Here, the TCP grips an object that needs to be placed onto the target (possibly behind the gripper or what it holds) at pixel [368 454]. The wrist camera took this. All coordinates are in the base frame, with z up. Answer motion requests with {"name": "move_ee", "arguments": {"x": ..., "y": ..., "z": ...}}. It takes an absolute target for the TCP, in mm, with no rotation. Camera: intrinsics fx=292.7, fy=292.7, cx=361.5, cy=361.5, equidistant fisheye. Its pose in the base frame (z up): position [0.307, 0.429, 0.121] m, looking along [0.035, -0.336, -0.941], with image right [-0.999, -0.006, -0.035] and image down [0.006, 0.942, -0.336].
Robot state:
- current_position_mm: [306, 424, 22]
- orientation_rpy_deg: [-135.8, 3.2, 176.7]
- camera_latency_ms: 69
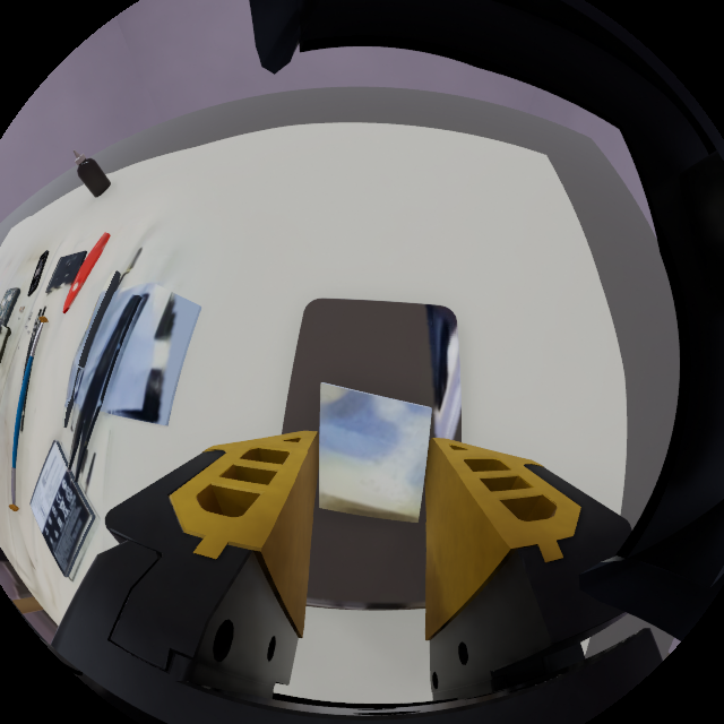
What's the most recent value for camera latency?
69 ms
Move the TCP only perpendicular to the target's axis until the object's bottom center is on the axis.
{"name": "move_ee", "arguments": {"x": 307, "y": 423, "z": 22}}
